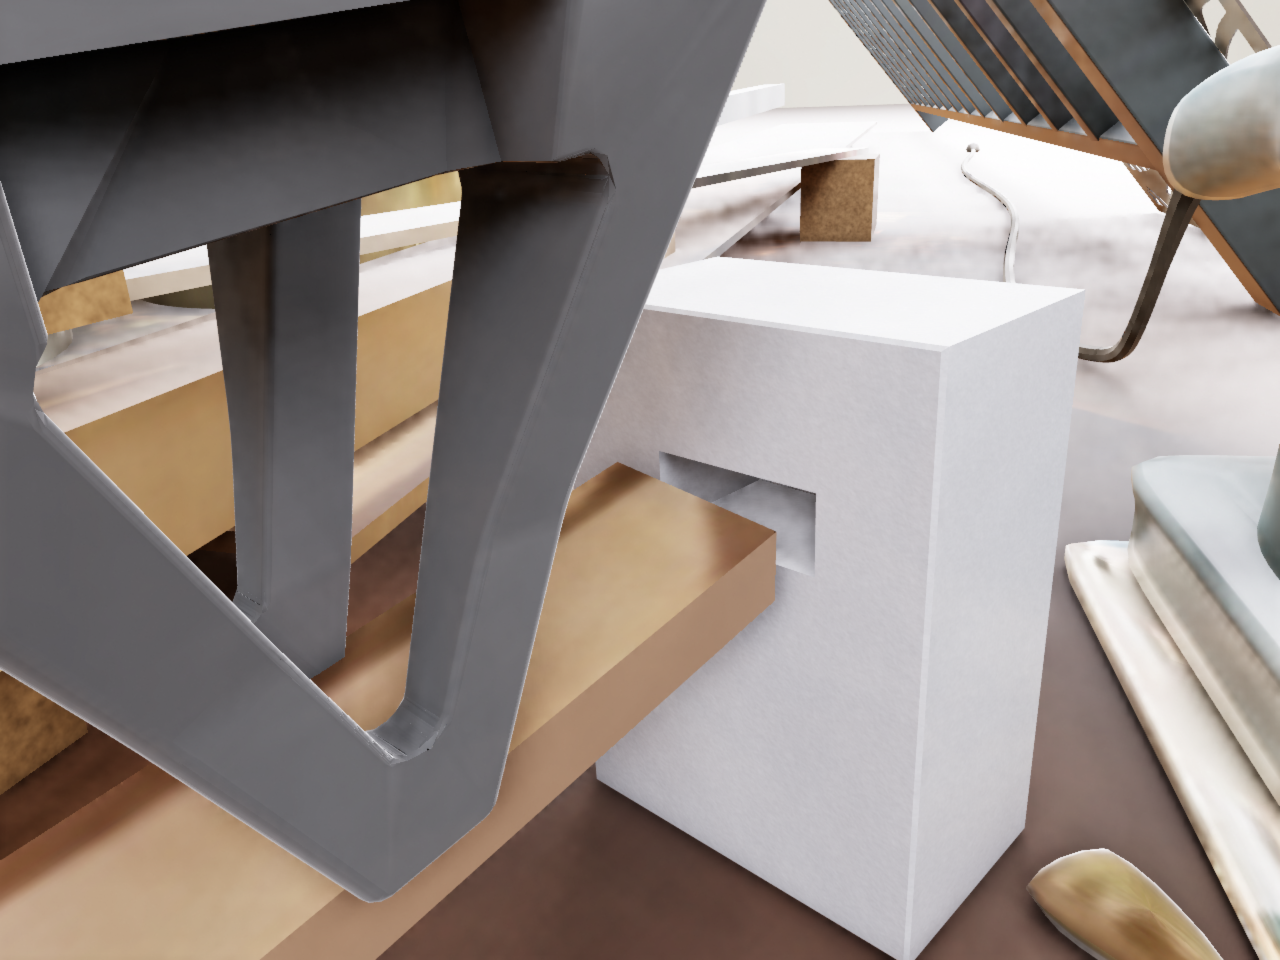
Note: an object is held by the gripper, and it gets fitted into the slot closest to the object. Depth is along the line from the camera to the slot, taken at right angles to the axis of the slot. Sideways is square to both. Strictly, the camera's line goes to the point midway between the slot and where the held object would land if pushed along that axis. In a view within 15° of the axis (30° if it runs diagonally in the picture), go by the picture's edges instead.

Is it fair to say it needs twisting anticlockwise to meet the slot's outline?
Yes
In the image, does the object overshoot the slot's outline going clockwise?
Yes.
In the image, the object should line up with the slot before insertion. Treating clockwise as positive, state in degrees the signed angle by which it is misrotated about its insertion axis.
+8°
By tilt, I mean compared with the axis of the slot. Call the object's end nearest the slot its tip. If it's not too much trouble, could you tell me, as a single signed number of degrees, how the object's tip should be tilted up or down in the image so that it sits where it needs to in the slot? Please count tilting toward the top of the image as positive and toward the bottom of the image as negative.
-9°
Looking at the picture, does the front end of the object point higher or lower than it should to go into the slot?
higher
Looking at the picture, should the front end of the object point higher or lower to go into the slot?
lower
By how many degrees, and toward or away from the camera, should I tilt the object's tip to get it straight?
5 degrees, away from the camera.
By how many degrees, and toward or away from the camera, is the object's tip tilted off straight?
5 degrees, toward the camera.
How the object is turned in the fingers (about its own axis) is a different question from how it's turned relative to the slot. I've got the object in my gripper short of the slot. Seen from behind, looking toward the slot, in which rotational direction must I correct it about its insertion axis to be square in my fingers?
Counter-clockwise
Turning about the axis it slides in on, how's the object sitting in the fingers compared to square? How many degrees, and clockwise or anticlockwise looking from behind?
7 degrees clockwise
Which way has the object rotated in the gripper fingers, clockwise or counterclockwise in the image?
Clockwise
